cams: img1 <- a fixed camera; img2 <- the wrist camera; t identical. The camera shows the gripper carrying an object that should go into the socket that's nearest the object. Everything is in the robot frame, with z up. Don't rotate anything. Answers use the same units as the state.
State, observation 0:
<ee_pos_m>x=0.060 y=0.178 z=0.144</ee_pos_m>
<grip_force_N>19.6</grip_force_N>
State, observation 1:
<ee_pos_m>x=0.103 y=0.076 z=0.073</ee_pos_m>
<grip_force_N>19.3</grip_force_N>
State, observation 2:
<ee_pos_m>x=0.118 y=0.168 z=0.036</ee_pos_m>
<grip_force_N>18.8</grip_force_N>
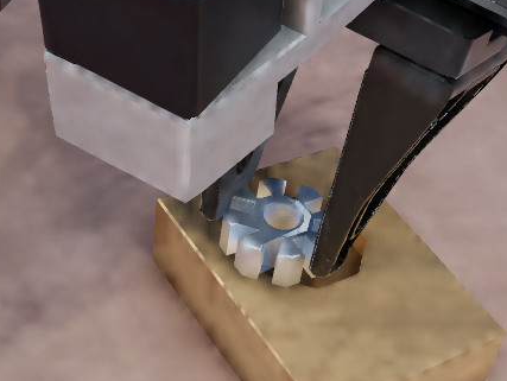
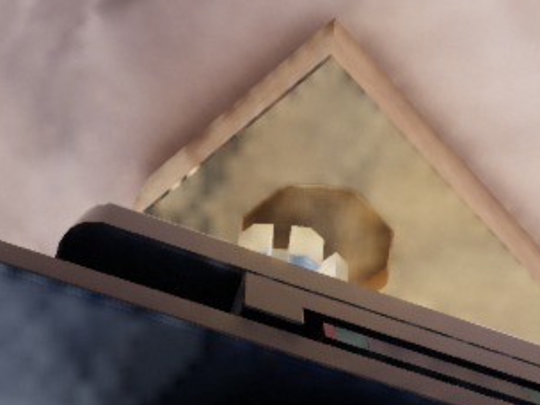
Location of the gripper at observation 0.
x=0.060 y=0.178 z=0.144
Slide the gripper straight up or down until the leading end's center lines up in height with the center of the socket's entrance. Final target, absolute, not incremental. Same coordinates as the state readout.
x=0.118 y=0.168 z=0.034
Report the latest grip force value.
18.8 N
